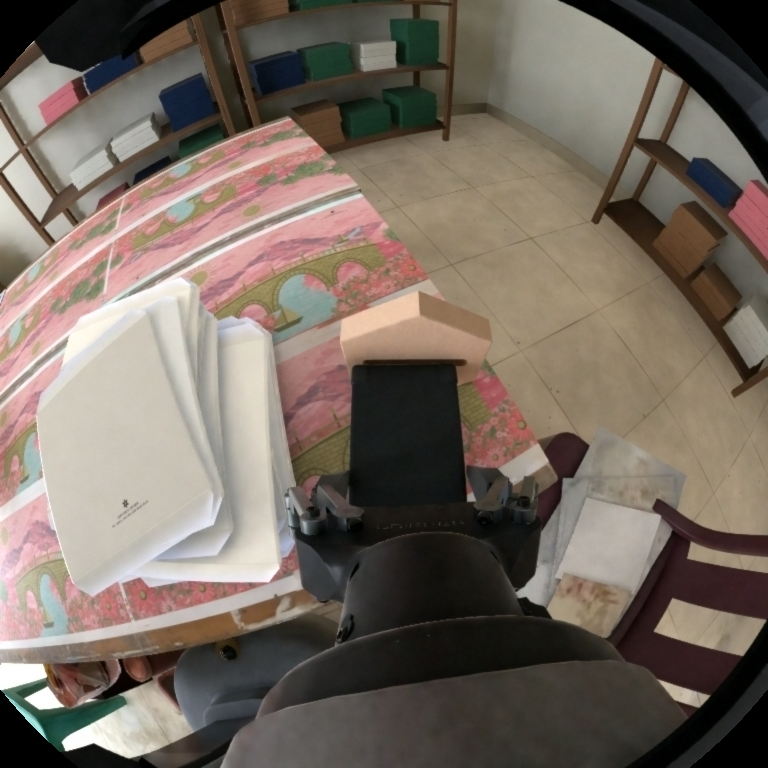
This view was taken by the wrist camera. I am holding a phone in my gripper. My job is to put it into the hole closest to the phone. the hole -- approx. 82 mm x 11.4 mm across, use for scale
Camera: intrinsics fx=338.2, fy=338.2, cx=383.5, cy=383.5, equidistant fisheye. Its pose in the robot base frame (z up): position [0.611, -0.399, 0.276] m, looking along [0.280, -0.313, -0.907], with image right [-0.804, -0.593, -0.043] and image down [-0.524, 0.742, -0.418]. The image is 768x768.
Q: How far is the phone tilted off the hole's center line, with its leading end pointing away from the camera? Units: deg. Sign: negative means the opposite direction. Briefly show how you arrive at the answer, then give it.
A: If it were straight, the phone would be seen about 62° from end-on
It's seen about 60° from end-on
Its tail end leans 62 - 60 = 2° closer to the camera, so its leading end points farther from the camera
So: +2
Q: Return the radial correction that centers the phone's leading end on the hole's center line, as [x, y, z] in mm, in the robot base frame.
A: [-7.3, -5.2, -0.3]
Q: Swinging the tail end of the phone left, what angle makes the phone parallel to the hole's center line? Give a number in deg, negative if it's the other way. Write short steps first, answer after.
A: Leading end at (403, 364)
50 mm back along its center line: (406, 426)
If it were straight, that would be at (404, 426)
The difference has a component of 1.6 px right
At about 1.41 px/mm, that's 1.6 / 1.41 = 1.1 mm
Its tail end leans asin(1.1 / 50) = 1° that way, so its leading end points left
So: +1
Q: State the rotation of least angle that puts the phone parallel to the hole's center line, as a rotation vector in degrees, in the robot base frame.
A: [-1, -1, -1]
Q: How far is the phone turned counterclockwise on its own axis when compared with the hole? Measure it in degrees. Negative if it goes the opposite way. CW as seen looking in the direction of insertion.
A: 0
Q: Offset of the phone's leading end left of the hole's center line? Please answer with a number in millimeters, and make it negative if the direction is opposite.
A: +9.0
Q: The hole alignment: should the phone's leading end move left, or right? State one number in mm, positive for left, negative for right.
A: -9.0
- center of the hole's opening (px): (415, 362)
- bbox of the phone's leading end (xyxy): [352, 361, 454, 368]
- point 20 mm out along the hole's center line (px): (416, 386)
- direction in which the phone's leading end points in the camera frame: [-0.01, -0.89, 0.45]
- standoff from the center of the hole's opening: 1.7 mm
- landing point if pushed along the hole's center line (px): (403, 362)
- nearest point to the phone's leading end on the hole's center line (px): (415, 364)
